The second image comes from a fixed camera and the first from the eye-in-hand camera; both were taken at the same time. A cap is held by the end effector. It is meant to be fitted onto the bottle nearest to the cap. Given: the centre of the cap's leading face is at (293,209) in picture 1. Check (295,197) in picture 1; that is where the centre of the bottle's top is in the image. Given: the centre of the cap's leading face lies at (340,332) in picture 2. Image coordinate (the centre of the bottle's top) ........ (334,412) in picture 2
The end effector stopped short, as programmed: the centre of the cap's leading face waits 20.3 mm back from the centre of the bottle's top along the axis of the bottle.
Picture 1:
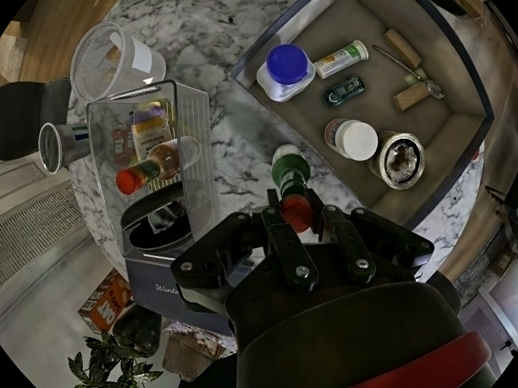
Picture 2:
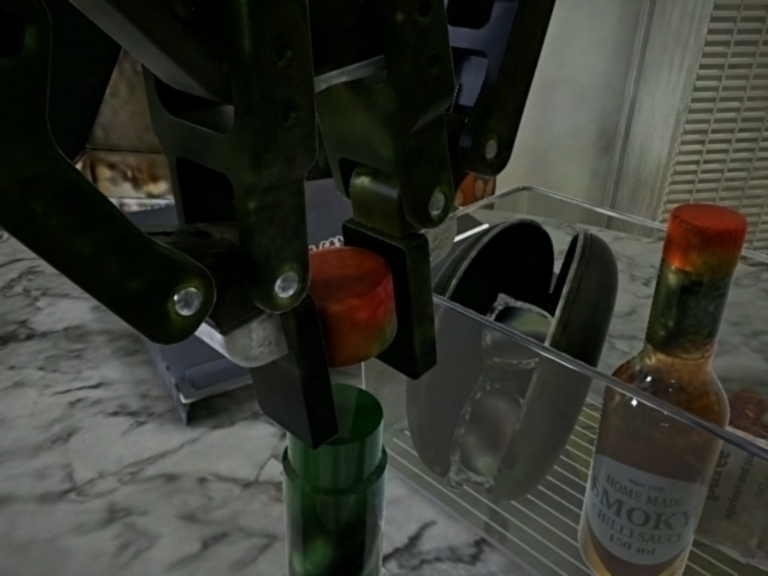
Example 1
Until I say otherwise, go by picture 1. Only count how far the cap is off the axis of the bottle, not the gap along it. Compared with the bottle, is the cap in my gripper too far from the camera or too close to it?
It's too far from the camera.
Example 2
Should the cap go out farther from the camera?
No
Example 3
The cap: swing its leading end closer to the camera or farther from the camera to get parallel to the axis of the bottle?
farther
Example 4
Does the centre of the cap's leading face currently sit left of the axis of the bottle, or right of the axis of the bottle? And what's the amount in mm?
3.2 mm left
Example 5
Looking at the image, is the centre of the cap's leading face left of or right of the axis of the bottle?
left
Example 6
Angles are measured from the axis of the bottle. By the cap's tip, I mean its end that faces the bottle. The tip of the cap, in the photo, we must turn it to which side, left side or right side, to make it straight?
right
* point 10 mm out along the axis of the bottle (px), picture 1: (296,202)
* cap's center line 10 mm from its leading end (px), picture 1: (295,215)
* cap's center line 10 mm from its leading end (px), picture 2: (333,295)
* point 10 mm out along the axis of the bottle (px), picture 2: (334,377)
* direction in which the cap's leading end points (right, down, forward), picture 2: [0.10, 0.84, 0.54]
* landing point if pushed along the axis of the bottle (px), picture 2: (340,404)
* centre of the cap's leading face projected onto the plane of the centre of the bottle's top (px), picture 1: (291,199)
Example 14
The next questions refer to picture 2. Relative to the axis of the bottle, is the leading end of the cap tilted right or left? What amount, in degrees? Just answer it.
8° right
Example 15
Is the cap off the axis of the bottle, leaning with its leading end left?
no
